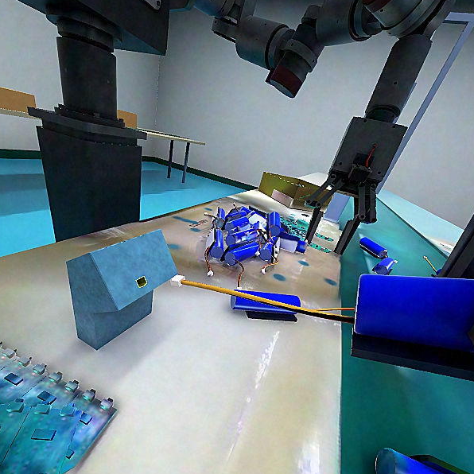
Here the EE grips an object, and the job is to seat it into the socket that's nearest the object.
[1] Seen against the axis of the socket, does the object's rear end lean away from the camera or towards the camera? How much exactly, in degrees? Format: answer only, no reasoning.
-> away, 3°
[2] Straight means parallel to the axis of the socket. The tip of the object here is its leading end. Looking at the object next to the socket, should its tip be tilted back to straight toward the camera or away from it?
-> Its tip should be tilted back away from the camera.
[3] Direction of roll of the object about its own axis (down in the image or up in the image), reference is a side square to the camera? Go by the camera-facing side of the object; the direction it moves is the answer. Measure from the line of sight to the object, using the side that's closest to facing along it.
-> down
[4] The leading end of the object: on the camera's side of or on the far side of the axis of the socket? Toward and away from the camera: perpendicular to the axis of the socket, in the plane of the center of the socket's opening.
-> camera's side
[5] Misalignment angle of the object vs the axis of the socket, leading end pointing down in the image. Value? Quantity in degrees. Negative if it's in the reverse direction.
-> -12
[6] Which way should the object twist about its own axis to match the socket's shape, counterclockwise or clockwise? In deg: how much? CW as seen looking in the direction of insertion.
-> Hard to tell from this view: probably between 10° clockwise and 22° counterclockwise. I'd look again from closer, or from another side.
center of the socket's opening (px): [141, 282]
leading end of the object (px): [173, 280]
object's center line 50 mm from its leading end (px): [273, 290]
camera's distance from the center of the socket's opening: 14.8 cm
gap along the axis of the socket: 34.4 mm
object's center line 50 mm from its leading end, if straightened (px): [269, 263]
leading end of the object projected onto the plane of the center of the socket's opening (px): [131, 287]
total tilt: 12°
